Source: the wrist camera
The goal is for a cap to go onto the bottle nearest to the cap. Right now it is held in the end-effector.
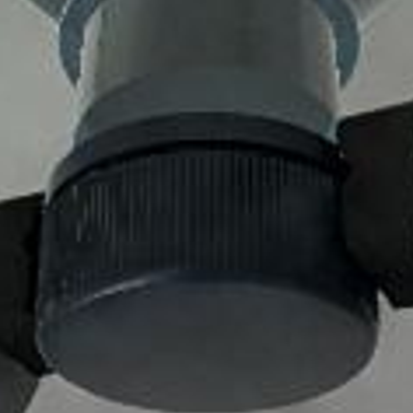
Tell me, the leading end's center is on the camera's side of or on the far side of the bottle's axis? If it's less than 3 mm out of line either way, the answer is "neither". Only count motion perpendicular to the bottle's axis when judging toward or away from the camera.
Far side
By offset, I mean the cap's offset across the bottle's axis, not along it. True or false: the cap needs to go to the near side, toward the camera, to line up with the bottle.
True
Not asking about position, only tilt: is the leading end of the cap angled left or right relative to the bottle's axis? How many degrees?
0 degrees
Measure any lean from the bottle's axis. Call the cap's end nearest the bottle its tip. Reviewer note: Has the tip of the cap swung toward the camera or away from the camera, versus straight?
The tip has swung 4° toward the camera.
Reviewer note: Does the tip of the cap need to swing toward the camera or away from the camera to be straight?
The tip needs to swing 4° away from the camera.
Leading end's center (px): (208,203)
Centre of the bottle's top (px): (208,154)
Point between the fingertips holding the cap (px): (209,167)
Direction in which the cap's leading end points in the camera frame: [0.00, -0.77, 0.64]
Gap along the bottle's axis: 4 mm
